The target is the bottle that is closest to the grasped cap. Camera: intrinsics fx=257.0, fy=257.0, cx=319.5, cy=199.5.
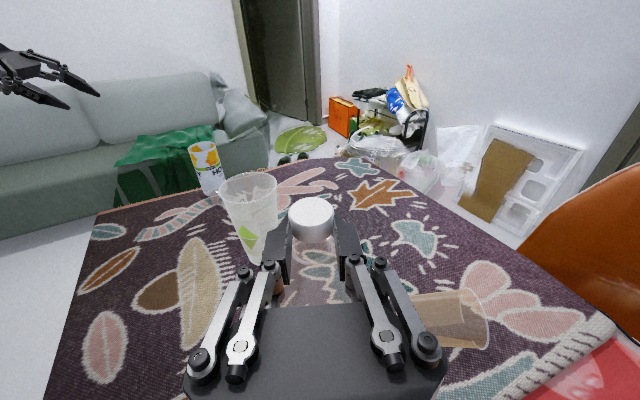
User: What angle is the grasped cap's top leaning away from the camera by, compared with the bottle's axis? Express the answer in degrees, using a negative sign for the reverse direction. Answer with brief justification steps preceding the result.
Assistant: Leading end at (312, 226)
10 mm back along its center line: (311, 216)
If it were straight, that would be at (311, 215)
The difference has a component of 0.7 px toward the camera
At about 0.89 px/mm, that's 0.7 / 0.89 = 0.8 mm
Its top leans asin(0.8 / 10) = 5° that way, so its leading end points away from the camera
Answer: -5
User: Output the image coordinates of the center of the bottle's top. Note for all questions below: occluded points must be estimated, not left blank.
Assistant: (312, 244)
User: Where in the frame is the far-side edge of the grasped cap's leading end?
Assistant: (311, 211)
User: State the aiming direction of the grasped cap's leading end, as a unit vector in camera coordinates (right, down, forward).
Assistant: [0.04, 0.76, 0.65]
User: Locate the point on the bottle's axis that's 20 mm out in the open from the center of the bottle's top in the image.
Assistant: (311, 225)
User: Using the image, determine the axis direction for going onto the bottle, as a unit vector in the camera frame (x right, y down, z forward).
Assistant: [0.03, 0.81, 0.59]
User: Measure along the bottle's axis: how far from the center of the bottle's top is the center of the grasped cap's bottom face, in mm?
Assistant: 19.5 mm
